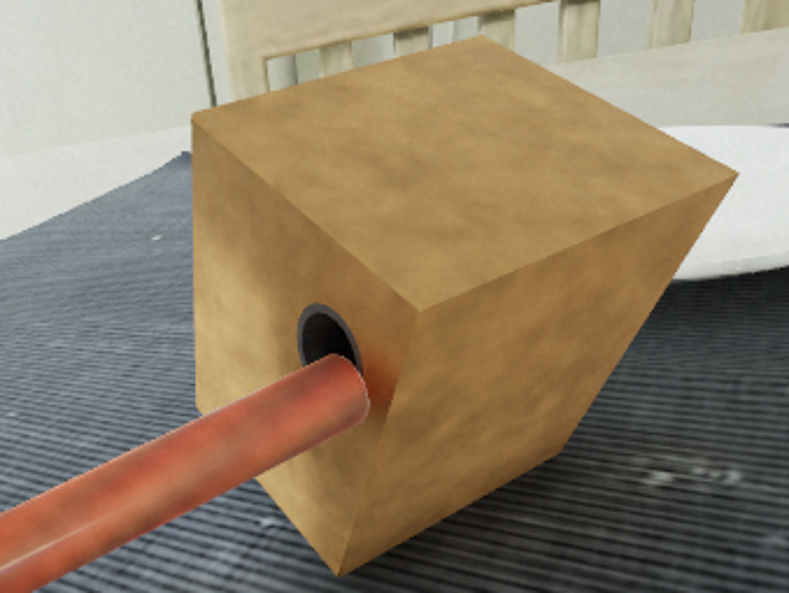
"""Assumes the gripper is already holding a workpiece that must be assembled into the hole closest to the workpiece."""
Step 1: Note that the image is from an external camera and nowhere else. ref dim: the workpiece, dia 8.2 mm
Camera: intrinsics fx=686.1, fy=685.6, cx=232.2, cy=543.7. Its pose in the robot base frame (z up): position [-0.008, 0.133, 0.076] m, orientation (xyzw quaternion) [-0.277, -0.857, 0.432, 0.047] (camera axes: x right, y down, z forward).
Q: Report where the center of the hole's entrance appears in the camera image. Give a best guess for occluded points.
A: (328, 357)
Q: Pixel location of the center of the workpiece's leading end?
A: (347, 387)
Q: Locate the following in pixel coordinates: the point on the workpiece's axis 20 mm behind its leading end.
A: (190, 466)
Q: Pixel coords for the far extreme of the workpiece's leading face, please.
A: (332, 393)
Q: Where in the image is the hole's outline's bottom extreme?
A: (345, 398)
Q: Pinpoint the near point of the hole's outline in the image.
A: (351, 345)
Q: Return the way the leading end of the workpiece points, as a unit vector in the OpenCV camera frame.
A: [0.86, -0.46, 0.22]
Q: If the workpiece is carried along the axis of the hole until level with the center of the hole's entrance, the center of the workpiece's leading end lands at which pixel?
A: (366, 379)
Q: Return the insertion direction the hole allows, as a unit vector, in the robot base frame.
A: [-1.00, 0.00, 0.00]
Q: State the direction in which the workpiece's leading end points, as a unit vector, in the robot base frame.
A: [-0.99, 0.07, 0.08]
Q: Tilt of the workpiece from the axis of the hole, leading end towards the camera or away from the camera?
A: Towards
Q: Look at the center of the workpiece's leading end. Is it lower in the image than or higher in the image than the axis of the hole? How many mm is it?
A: 4 mm lower
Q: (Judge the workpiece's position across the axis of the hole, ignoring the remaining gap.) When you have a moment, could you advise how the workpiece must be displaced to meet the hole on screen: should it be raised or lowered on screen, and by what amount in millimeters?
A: Raised, 4 mm
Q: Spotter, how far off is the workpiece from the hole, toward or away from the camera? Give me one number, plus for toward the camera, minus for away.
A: +6 mm
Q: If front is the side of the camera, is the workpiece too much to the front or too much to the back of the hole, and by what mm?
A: Too much to the front, 6 mm.
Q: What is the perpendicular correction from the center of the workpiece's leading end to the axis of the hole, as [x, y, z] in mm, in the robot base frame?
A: [0.0, -6.9, 0.6]
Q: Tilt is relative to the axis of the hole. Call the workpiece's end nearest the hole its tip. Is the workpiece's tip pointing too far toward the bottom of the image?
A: No
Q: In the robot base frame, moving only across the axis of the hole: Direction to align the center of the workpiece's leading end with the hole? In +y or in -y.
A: -y
